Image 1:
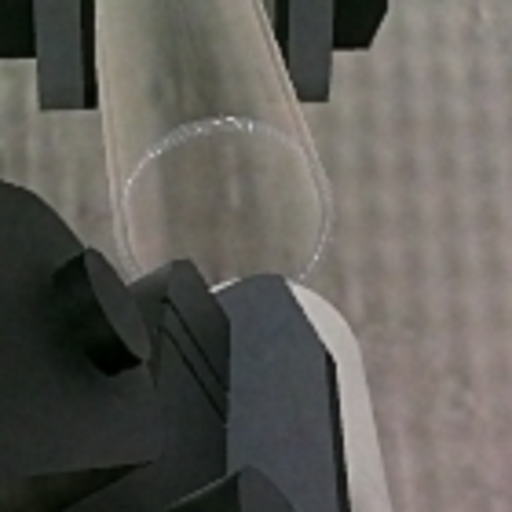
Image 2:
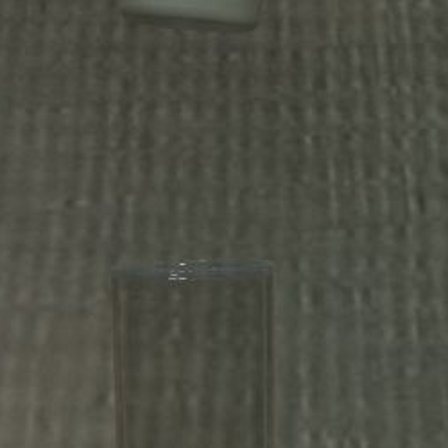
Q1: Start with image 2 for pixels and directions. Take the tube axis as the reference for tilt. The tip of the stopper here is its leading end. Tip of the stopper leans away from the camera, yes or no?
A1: Yes
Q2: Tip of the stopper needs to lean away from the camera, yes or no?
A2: No
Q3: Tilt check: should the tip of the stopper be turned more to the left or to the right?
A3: right
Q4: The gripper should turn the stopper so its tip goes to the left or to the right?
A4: So the tip goes to the right.
